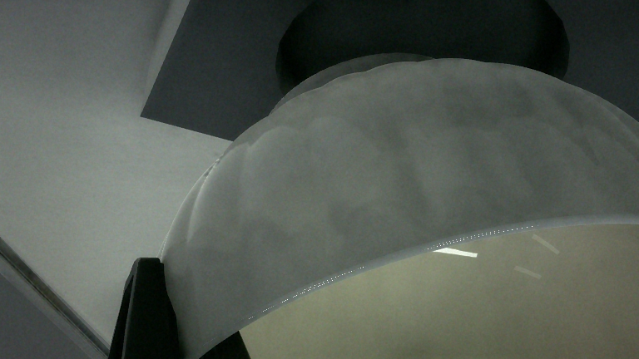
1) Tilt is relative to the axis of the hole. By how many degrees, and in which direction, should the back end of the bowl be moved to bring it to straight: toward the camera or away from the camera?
2°, away from the camera

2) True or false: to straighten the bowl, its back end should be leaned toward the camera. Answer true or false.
false

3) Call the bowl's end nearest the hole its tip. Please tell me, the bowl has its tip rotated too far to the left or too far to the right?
Too far to the left.

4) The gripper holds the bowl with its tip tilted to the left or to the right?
The tip is tilted to the left.

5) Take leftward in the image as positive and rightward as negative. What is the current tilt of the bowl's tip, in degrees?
14°

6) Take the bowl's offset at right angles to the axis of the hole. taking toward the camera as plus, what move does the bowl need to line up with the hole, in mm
+8.1 mm

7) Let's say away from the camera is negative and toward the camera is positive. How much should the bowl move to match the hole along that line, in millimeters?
+8.1 mm

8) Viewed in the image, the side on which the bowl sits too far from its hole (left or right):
Left

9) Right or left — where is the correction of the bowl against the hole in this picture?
Right

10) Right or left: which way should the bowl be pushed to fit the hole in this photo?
It should be pushed to the right.
